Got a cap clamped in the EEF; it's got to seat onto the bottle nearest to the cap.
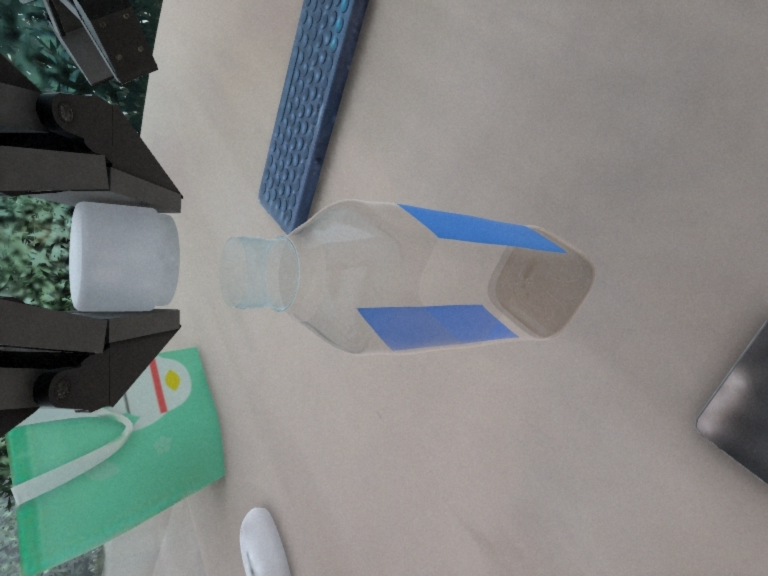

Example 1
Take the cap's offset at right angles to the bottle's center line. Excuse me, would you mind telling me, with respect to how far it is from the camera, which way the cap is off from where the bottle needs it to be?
Too near the camera
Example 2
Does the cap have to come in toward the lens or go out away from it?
out
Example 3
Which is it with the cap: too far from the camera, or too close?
Too close to the camera, 2 mm.
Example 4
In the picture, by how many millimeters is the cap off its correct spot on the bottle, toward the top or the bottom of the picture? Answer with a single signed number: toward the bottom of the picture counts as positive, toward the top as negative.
-3 mm
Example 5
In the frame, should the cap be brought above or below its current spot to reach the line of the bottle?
Below
